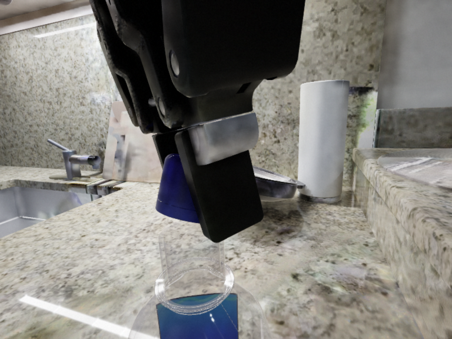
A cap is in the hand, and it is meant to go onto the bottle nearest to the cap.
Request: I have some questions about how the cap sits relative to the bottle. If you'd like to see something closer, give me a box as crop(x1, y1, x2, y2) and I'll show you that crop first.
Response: crop(140, 130, 280, 270)
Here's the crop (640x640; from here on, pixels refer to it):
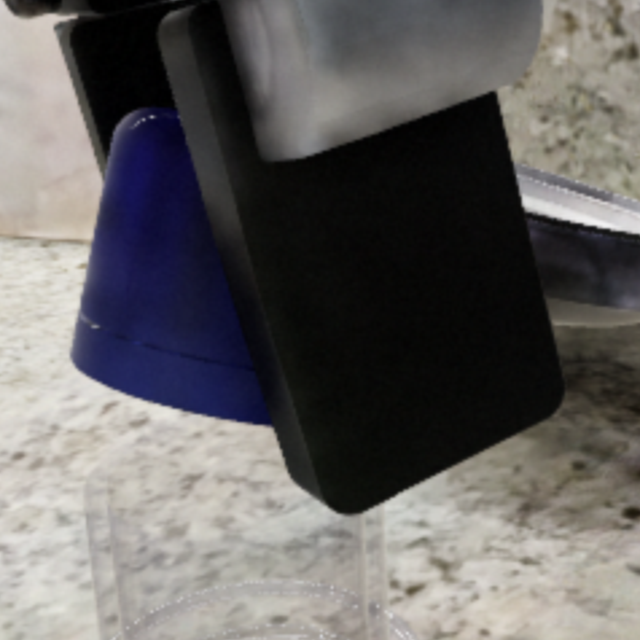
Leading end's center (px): [252, 382]

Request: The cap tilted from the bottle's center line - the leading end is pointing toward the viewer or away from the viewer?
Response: Toward

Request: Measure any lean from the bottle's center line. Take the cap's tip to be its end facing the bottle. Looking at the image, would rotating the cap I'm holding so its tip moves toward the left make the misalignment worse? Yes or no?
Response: Yes
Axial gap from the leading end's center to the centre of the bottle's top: 6.6 mm
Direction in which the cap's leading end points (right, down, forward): [-0.18, 0.98, 0.00]
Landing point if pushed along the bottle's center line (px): [257, 452]
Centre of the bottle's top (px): [235, 471]

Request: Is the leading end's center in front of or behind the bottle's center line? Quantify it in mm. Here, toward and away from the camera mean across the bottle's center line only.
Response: 3.2 mm behind
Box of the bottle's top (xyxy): [82, 408, 382, 553]
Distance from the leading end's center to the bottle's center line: 3.8 mm
